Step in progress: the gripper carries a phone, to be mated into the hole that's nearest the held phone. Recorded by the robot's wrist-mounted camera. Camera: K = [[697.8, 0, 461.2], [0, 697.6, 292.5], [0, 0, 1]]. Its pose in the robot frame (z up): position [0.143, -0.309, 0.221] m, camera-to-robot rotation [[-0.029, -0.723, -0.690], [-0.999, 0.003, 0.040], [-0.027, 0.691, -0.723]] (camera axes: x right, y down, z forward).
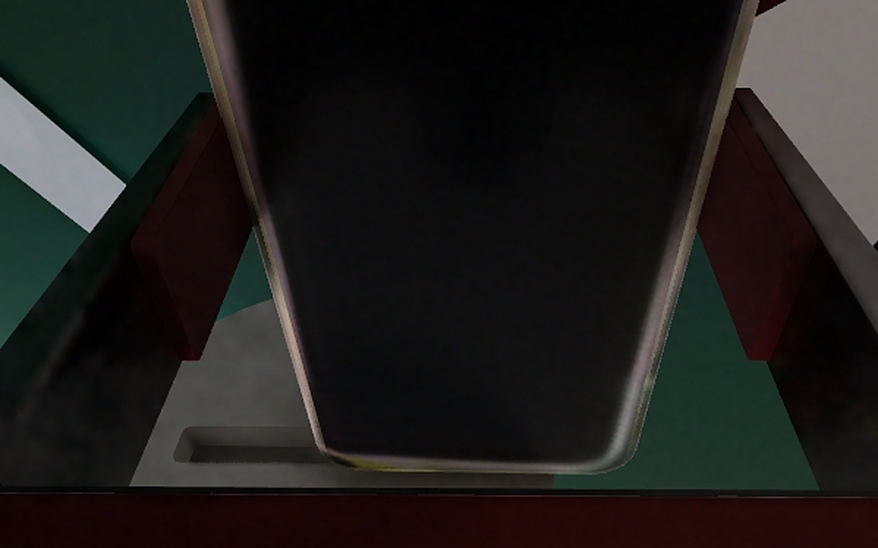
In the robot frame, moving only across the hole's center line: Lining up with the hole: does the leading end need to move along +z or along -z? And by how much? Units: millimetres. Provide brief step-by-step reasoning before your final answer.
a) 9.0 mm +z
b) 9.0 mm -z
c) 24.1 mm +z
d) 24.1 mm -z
Move right ≈ -43.2 mm, along [0.01, -0.97, -0.26]
Move farther from the camera ≈ 20.9 mm, along [0.00, 0.26, -0.97]
z: -43.2 × -0.26 + 20.9 × -0.97 = -9.0 mm
So: b
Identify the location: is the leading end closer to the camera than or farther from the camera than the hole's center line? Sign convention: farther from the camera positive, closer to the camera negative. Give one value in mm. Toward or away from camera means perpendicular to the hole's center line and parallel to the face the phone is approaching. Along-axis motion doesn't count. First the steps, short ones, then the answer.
Leading end at (475, 459), hole at (318, 445)
Gap along the axis ≈ 6.4 mm
Pushed straight in, it lands at (476, 471)
Its miss has a component of 60.6 px closer to the camera
Scale that way ≈ 2.9 px/mm
Offset = 60.6 / 2.9 = 20.9 mm
So: -20.9
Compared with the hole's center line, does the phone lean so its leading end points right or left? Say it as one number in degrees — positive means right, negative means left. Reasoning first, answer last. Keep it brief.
Leading end at (475, 459)
50 mm back along its center line: (474, 339)
If it were straight, that would be at (468, 337)
The difference has a component of 4.5 px right
At about 4.31 px/mm, that's 4.5 / 4.31 = 1.0 mm
Its back end leans asin(1.0 / 50) = 1° that way, so its leading end points left
So: -1
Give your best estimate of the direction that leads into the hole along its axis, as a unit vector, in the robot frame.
[-1.00, -0.02, 0.00]
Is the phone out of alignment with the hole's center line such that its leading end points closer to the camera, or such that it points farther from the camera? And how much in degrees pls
1° farther
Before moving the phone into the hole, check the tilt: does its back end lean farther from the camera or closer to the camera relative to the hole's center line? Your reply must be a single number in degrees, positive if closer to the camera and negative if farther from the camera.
1
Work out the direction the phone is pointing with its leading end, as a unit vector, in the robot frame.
[-1.00, 0.01, -0.01]
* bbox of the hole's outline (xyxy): [170, 425, 464, 465]
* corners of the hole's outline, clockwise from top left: (184, 425), (464, 427), (462, 465), (170, 462)
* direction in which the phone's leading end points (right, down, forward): [0.02, 0.72, 0.70]
